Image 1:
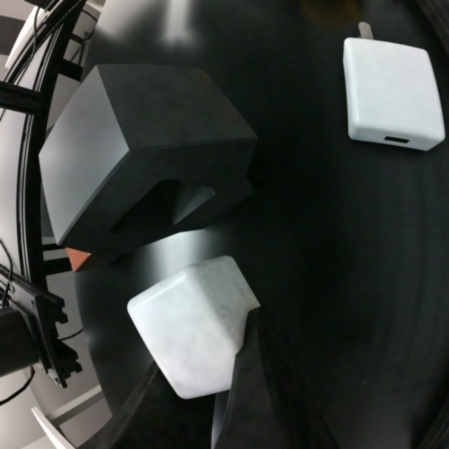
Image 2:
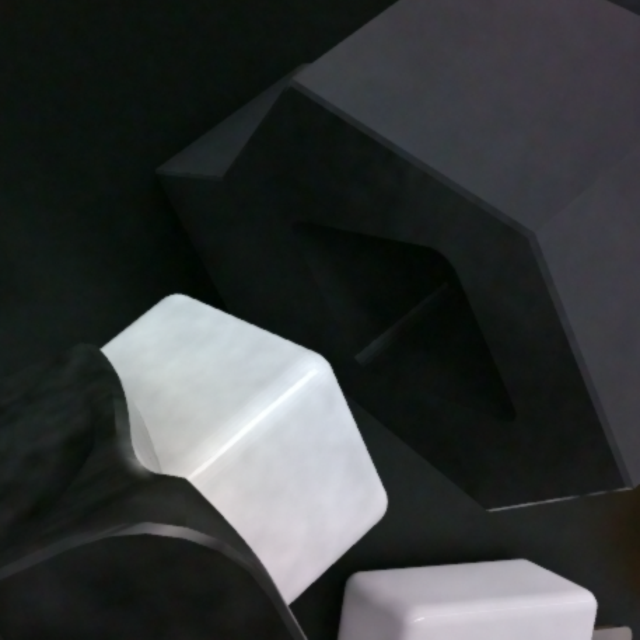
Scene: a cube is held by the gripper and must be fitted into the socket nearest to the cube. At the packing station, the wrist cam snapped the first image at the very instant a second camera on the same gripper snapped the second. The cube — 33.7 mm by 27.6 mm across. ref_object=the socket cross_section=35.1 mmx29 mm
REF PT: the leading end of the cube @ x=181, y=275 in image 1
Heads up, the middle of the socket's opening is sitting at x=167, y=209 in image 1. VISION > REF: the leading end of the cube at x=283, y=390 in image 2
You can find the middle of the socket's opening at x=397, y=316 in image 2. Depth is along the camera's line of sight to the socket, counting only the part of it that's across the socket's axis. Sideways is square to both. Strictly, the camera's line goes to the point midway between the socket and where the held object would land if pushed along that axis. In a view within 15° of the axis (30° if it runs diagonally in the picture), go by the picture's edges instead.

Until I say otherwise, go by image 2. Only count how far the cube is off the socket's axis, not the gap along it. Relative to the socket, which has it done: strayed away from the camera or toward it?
toward

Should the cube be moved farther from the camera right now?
Yes

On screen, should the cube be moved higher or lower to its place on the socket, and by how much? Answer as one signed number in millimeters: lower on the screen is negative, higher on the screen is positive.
-2.0 mm

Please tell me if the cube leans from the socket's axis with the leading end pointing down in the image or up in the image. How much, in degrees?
up, 1°

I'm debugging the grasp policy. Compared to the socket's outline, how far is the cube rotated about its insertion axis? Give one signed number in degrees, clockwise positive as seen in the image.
6°

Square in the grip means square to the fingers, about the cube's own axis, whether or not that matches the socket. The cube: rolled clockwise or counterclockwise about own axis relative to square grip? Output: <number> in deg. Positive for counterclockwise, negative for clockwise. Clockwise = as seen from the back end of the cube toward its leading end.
-7
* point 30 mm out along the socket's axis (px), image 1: x=209, y=288
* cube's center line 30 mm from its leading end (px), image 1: x=227, y=355
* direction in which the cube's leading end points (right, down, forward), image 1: [-0.49, -0.85, 0.20]
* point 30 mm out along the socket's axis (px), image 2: x=240, y=445
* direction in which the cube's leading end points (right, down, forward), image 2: [0.76, -0.59, 0.28]
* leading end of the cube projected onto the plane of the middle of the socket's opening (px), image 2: x=401, y=294
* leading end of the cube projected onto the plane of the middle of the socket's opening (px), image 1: x=151, y=217

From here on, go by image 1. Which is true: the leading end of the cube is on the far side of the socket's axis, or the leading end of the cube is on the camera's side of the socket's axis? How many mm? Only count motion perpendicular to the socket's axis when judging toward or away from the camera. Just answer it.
camera's side, 0.2 mm

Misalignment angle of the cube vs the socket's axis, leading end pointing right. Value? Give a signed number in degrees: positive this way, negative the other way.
0
